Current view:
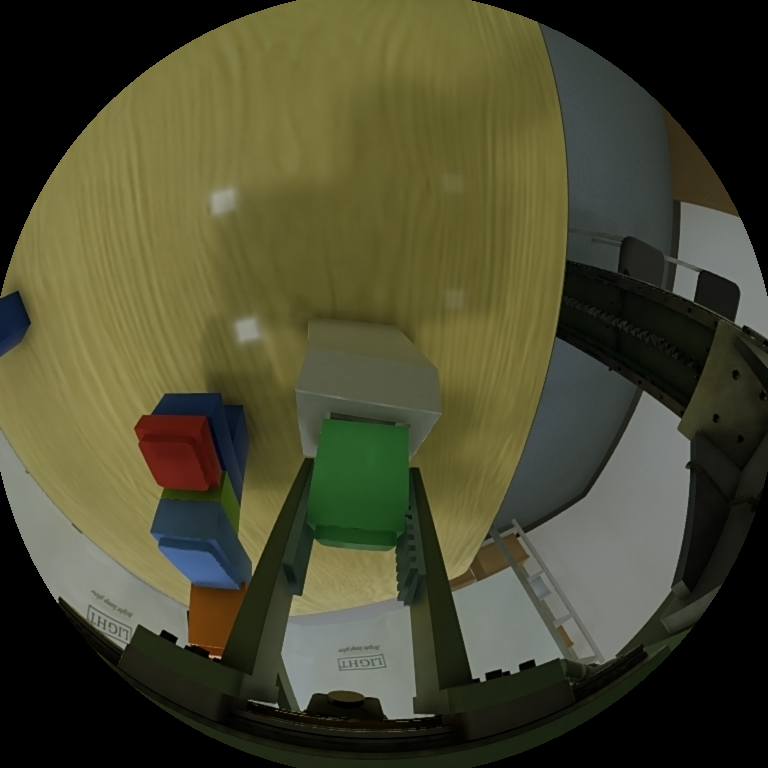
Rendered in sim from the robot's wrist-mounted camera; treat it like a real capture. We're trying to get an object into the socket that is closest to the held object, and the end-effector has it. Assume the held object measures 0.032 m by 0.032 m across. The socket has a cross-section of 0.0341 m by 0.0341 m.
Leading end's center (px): (364, 442)
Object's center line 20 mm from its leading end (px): (360, 487)
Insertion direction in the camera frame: [0.06, -0.76, 0.64]
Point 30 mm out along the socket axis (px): (355, 505)
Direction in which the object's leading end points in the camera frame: [0.05, -0.77, 0.64]
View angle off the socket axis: 62.0 degrees
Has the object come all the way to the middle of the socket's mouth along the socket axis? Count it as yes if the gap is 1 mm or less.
No
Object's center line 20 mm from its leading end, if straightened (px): (359, 487)
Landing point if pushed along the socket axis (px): (364, 435)
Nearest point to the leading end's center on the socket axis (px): (361, 445)
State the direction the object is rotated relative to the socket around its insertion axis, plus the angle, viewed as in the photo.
counterclockwise, 4.9°
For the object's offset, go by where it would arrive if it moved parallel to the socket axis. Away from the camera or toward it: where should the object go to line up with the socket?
Away from it
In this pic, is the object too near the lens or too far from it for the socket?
Too near
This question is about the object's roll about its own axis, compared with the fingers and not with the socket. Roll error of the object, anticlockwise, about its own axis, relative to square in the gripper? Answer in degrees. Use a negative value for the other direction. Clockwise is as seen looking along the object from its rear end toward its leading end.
-0.2
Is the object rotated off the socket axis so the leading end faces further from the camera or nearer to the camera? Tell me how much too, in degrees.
0.3 degrees nearer
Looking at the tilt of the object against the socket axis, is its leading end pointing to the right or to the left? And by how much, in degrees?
0.7 degrees left
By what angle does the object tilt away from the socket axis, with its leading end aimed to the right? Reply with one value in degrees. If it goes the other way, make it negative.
-0.7
